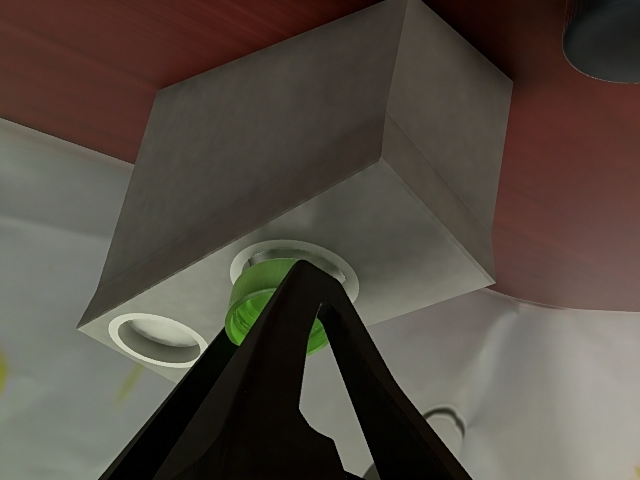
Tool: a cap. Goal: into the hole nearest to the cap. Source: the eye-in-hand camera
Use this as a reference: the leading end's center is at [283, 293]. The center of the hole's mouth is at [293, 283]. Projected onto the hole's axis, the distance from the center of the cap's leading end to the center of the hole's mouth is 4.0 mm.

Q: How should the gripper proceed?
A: Tilt the cap's back end 8° left and 9° away from the camera, pivoting on its leading end. Move the cap 2 mm right. Then slide it straight in.
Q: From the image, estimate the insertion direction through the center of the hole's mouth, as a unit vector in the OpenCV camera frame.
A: [0.14, -0.74, 0.66]
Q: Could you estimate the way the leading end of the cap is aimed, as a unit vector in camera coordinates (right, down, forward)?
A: [-0.02, -0.65, 0.76]
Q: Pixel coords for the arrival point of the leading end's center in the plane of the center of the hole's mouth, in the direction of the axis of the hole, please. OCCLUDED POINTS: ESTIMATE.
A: [286, 282]
